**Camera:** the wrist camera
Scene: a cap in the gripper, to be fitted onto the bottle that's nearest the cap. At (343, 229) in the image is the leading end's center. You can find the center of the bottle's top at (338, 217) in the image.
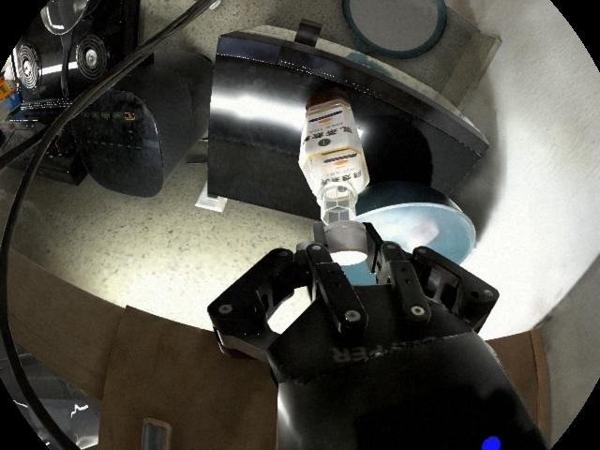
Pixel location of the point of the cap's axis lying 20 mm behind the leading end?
(345, 256)

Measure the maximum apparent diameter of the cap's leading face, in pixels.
44 px

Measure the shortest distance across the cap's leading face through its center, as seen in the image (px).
18 px

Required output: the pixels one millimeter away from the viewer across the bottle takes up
0.9

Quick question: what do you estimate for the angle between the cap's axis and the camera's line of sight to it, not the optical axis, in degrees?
65.8°

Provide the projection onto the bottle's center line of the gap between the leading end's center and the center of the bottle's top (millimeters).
11.5 mm

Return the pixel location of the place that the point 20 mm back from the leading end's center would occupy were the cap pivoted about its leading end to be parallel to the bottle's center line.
(344, 253)

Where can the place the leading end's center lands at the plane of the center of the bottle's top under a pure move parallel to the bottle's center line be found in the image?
(342, 217)

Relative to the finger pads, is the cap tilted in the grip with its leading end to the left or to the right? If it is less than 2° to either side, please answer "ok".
ok

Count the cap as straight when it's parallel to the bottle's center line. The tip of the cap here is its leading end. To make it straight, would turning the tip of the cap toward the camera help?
No

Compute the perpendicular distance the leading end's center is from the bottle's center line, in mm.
3.3 mm
